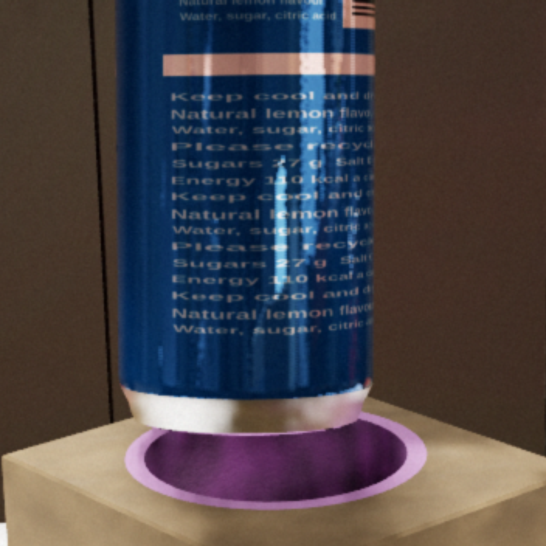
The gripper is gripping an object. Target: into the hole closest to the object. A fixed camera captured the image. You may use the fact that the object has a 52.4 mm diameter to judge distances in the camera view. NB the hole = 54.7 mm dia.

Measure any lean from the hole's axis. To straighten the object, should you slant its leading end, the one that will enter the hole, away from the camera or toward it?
away
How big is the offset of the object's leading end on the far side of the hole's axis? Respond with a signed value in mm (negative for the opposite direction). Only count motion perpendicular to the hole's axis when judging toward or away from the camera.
-3
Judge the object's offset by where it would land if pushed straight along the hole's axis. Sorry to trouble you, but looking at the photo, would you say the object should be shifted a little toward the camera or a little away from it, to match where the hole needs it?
away
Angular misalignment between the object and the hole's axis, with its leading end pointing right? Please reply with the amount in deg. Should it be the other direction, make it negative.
-2
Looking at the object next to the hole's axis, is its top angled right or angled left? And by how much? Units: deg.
2° right
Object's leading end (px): [245, 419]
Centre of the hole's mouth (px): [275, 453]
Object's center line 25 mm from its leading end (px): [245, 298]
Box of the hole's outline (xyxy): [144, 409, 407, 501]
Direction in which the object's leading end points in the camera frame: [0.01, 0.99, 0.10]
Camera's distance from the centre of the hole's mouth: 44.5 cm
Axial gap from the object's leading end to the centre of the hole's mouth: 9 mm
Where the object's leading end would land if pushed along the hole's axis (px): [247, 459]
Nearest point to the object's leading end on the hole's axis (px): [273, 412]
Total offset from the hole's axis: 7 mm
